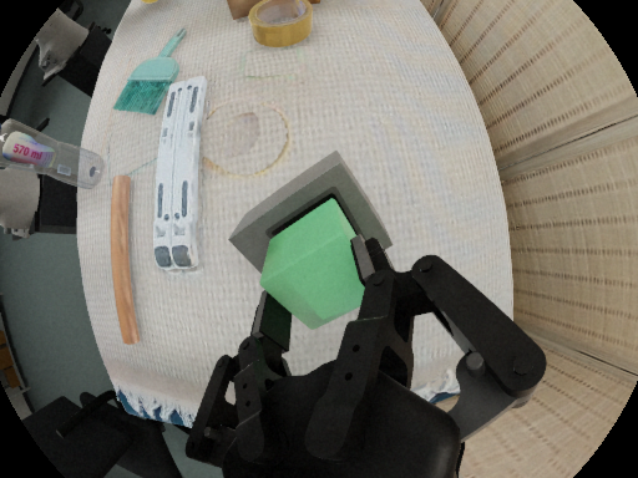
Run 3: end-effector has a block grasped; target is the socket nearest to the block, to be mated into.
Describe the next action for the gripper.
Swing the block's back end 2.9° to the left, pivoting on its leading end. Then guide it straight in.
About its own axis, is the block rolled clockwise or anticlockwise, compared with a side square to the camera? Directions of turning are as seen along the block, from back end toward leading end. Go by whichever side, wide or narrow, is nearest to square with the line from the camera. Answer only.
Anticlockwise
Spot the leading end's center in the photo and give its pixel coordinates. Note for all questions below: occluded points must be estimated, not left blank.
(320, 244)
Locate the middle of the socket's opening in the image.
(320, 239)
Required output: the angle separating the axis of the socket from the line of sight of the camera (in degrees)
30.2°
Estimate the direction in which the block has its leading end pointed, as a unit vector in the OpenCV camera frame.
[-0.03, -0.50, 0.87]
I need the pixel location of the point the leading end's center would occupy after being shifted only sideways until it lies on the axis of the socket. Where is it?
(320, 245)
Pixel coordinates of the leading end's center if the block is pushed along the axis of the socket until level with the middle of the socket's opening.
(320, 238)
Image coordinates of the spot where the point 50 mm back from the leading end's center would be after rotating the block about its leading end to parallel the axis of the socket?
(319, 290)
